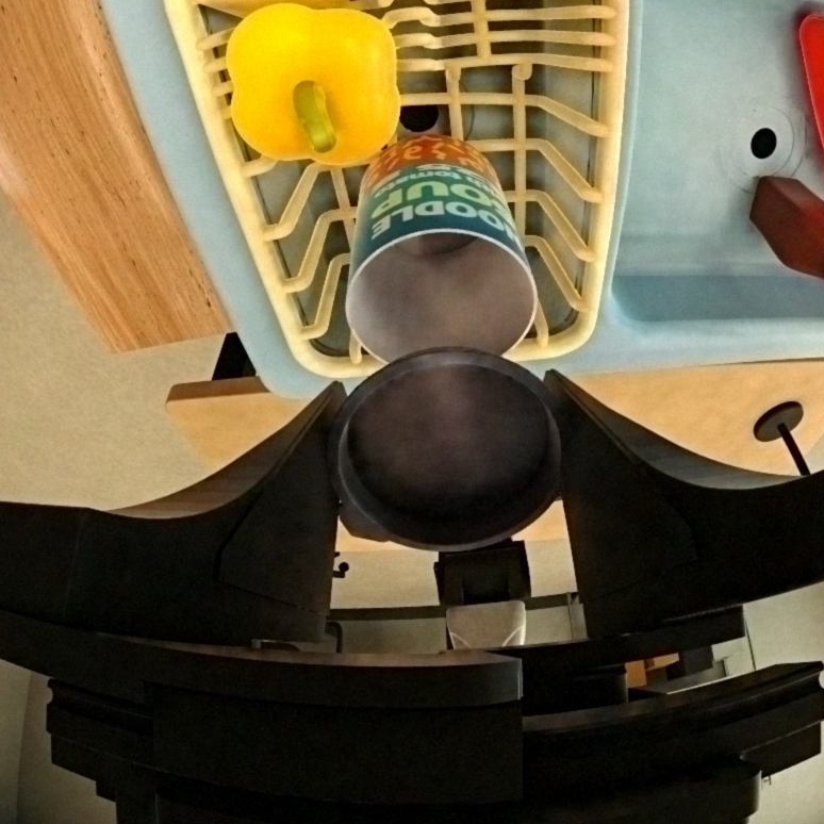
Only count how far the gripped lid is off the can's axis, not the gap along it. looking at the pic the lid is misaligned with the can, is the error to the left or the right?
to the left
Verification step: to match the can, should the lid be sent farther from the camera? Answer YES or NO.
NO
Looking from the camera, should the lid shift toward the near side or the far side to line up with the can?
Near side
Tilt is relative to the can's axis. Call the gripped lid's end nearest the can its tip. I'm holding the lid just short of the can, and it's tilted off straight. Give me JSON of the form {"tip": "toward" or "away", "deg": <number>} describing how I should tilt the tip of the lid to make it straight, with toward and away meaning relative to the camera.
{"tip": "toward", "deg": 22}
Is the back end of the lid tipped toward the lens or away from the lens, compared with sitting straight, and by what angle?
Toward the lens, 22°
